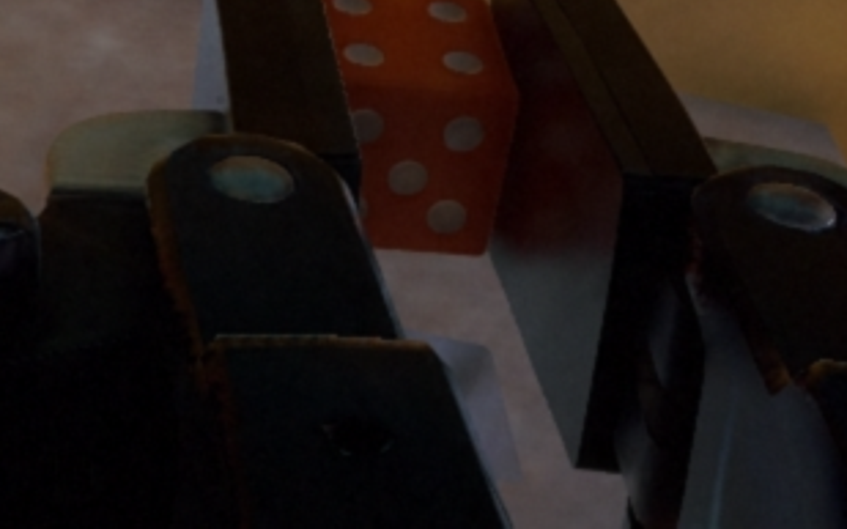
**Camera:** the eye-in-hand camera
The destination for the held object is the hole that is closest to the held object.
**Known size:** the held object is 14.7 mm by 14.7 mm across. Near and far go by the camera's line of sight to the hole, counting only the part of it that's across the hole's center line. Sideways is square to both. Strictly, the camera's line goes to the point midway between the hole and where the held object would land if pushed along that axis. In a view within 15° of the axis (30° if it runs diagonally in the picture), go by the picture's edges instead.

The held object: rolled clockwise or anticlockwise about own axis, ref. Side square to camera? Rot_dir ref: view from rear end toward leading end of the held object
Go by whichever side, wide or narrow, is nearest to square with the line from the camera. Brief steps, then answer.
Across its leading end, its midline runs from (282, 190) to (471, 204)
Square to the camera, that would run from (282, 177) to (472, 217)
So it's rolled about 13° anticlockwise
=> anticlockwise
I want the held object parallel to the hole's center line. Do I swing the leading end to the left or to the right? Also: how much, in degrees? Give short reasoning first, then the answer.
Leading end at (376, 197)
10 mm back along its center line: (397, 87)
If it were straight, that would be at (418, 92)
The difference has a component of 21.3 px to the left
At about 13.55 px/mm, that's 21.3 / 13.55 = 1.6 mm
Its rear end leans asin(1.6 / 10) = 9° that way, so its leading end points to the right
=> 9° left
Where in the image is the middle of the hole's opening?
(411, 393)
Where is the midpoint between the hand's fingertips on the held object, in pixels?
(386, 56)
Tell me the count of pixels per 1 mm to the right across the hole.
12.8
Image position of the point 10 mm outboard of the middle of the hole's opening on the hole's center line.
(452, 298)
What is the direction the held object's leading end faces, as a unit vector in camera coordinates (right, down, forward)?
[-0.08, 0.89, 0.45]
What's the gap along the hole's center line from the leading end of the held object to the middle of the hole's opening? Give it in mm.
16.7 mm
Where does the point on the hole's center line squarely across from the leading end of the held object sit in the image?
(480, 232)
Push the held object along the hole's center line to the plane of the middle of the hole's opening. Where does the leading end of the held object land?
(311, 360)
